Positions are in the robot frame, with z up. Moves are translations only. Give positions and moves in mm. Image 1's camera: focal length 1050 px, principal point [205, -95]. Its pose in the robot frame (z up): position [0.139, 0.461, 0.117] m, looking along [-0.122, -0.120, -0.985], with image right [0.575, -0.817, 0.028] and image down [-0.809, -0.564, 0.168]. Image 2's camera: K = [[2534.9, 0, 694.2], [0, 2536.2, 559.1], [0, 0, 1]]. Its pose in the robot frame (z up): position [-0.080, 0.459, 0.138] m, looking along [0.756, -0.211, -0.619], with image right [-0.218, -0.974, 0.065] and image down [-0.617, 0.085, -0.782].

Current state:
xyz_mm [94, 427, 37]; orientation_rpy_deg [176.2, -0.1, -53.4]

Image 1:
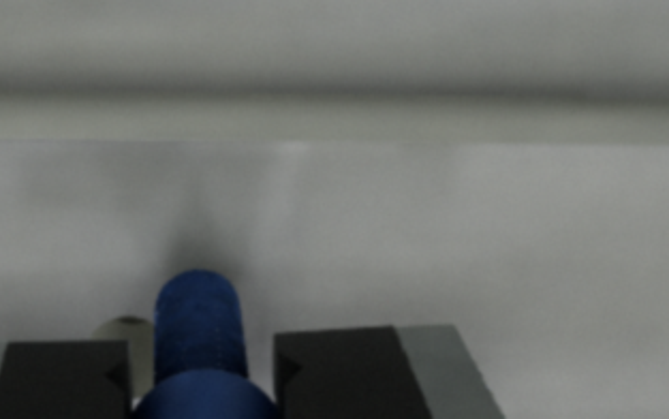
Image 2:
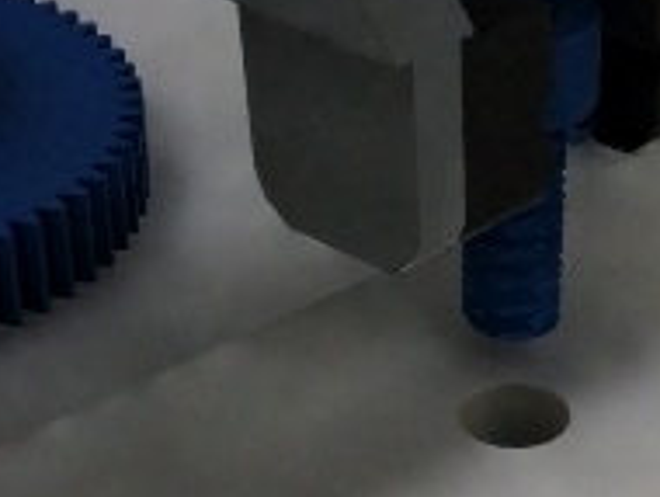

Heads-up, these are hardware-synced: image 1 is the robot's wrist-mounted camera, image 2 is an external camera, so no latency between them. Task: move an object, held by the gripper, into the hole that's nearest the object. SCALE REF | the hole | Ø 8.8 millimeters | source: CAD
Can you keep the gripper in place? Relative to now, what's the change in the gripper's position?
[0, 0, 0]
